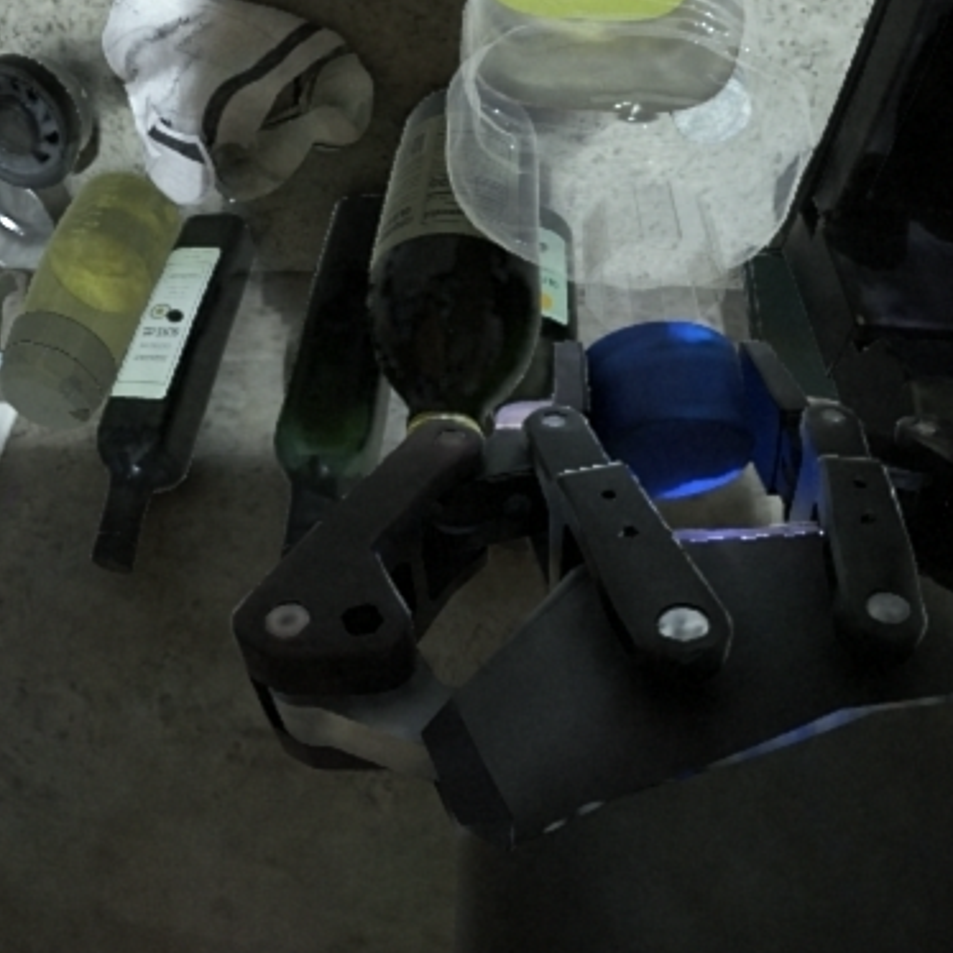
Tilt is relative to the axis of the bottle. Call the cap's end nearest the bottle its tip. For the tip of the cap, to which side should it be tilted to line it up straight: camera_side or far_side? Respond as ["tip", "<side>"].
["tip", "far_side"]
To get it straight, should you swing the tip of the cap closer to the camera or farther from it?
farther
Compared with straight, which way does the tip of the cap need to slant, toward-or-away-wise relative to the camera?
Away from the camera
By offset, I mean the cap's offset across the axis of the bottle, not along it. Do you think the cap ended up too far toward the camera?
No
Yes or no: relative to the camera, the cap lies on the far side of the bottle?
Yes
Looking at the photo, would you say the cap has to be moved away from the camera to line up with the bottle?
No
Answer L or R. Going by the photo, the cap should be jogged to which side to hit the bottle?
R
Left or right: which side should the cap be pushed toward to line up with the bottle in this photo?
right
